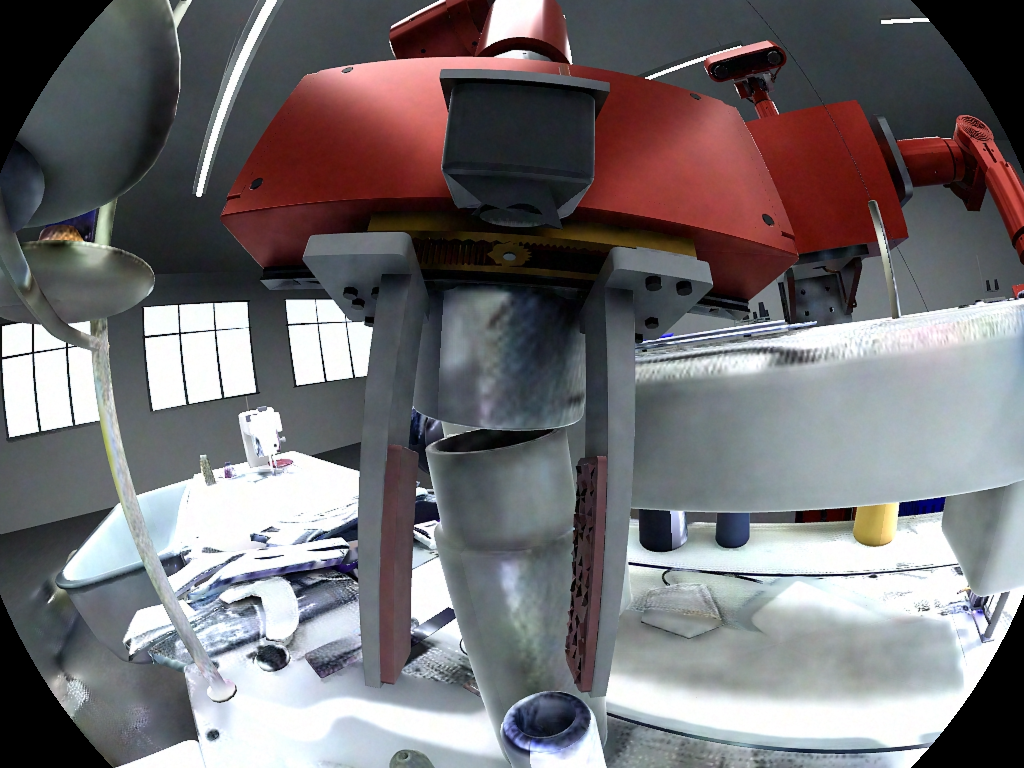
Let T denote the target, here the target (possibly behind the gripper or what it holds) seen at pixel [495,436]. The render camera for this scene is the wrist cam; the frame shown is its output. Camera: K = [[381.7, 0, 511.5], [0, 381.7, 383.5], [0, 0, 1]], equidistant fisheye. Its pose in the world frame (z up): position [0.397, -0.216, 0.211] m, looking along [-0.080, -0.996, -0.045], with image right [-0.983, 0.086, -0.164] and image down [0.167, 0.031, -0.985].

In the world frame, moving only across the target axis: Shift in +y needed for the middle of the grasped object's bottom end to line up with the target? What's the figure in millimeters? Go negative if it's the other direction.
-1
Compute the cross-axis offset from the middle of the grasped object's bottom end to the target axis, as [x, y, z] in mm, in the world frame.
[2.7, -1.2, 0.0]
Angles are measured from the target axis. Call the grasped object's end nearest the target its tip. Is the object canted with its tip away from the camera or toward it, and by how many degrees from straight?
Tip away from the camera, 7°
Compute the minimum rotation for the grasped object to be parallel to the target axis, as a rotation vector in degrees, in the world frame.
[7, 13, 0]
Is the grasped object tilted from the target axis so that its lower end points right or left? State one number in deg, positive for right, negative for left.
-13
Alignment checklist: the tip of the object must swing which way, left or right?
right
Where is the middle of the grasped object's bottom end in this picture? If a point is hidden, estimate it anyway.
(497, 407)
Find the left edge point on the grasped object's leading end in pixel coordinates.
(412, 402)
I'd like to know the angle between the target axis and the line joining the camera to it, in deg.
80°
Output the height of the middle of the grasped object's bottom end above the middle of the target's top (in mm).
11 mm
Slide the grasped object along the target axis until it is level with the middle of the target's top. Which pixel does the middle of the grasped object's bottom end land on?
(502, 435)
